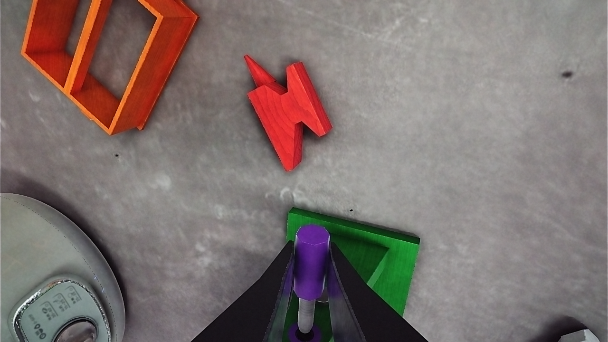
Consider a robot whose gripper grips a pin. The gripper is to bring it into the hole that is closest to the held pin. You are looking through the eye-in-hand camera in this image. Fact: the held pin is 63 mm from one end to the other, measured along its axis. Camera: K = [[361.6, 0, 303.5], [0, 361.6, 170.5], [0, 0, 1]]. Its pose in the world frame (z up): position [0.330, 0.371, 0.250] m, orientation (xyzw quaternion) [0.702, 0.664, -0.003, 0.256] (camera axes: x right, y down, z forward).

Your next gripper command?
Tilt the pin's rear end 6° farther from the camera, pivoting on its leading end. Shift the pin 2.8 mm farther from the camera. Then guide it straight in.
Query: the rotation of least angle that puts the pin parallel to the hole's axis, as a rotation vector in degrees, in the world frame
[-1, -6, 2]
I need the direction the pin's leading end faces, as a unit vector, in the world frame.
[0.97, -0.22, -0.09]
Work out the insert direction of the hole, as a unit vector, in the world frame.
[0.98, -0.18, 0.01]
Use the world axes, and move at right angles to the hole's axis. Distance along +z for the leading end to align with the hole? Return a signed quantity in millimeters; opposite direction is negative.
-2.7
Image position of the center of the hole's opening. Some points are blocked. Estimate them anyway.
(304, 334)
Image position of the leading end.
(304, 328)
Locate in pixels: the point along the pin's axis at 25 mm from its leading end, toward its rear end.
(307, 294)
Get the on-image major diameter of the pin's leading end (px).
13
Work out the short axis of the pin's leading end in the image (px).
11
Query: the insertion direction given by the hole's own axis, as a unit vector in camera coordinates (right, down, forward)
[-0.05, 0.92, 0.39]
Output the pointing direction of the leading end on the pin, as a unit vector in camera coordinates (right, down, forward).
[-0.06, 0.87, 0.48]
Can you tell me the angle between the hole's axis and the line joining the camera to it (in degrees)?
43
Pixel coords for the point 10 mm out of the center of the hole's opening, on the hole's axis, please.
(305, 320)
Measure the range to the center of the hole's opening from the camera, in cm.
21.4 cm
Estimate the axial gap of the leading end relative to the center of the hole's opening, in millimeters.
6.9
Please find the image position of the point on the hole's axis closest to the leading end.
(305, 324)
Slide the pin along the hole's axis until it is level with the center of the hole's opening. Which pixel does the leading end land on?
(304, 338)
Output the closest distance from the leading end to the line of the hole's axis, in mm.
2.8
